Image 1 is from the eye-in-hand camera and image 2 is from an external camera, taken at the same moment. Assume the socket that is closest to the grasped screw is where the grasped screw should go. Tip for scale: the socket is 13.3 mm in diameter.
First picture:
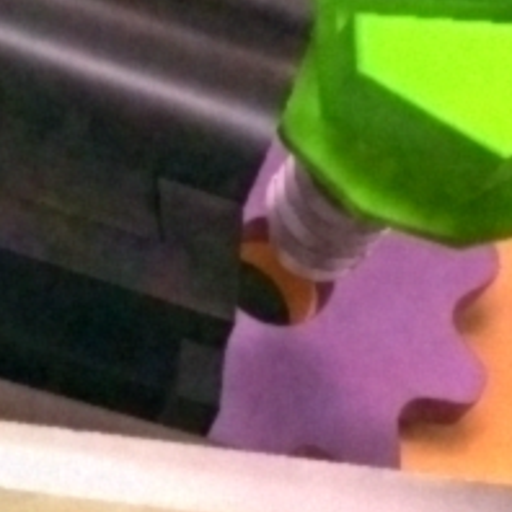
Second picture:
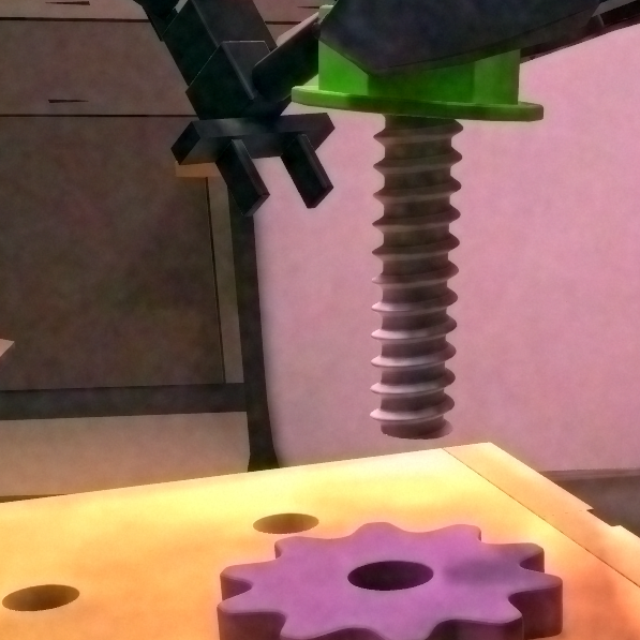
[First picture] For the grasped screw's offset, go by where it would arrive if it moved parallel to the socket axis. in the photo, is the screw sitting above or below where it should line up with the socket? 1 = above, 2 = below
2
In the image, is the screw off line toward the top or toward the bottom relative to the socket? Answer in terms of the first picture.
Toward the bottom
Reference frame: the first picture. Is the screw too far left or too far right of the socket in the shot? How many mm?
Left, 1.5 mm
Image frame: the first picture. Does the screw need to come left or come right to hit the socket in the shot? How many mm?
Right, 1.5 mm
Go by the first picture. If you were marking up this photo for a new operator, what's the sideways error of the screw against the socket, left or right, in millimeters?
Left, 1.5 mm
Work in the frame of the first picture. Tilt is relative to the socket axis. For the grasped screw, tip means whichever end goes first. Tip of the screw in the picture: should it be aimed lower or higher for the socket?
lower
